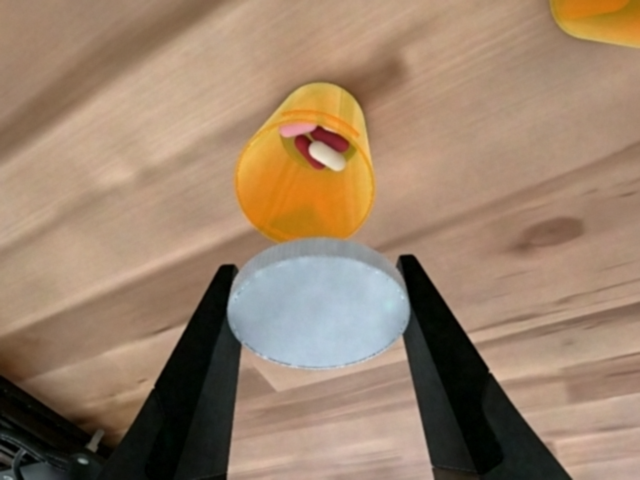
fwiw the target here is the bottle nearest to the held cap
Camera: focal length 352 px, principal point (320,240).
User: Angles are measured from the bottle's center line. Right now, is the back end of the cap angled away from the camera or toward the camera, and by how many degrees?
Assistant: Away from the camera, 6 degrees
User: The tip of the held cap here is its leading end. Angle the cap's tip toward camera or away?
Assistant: away
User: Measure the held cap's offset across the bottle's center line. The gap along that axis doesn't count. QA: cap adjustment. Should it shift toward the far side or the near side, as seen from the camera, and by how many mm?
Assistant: Near side, 19.3 mm
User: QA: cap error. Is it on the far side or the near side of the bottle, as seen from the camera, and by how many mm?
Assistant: Far side, 19.3 mm
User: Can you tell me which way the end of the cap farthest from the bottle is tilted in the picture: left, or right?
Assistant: Right
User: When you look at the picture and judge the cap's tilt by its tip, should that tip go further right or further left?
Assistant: The tip should go further right.
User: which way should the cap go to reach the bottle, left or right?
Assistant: left
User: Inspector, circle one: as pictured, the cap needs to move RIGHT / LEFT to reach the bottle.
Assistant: Left
